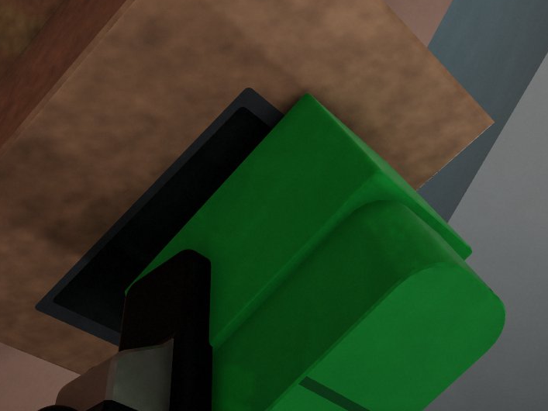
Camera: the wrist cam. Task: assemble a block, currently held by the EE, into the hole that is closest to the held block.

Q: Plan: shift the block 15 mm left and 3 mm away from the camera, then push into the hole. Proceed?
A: No. Tilt the block's rear end 4° left and 4° away from the camera, pivoting on its leading end. Then make that move, and slide it straight in.
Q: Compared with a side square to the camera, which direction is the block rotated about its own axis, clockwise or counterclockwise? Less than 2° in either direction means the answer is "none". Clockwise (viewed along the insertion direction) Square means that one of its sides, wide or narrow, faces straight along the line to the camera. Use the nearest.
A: counterclockwise
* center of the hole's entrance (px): [198, 244]
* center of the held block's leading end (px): [258, 228]
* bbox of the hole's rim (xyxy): [50, 104, 346, 353]
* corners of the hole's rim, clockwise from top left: [242, 104], [346, 187], [164, 353], [50, 301]
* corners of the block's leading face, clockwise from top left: [306, 90], [391, 166], [219, 342], [123, 291]
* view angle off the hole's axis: 41°
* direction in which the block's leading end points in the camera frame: [-0.28, -0.48, 0.83]
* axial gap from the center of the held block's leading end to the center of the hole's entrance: 4 mm
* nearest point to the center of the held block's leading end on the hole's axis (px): [201, 255]
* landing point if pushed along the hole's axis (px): [255, 217]
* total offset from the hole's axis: 15 mm
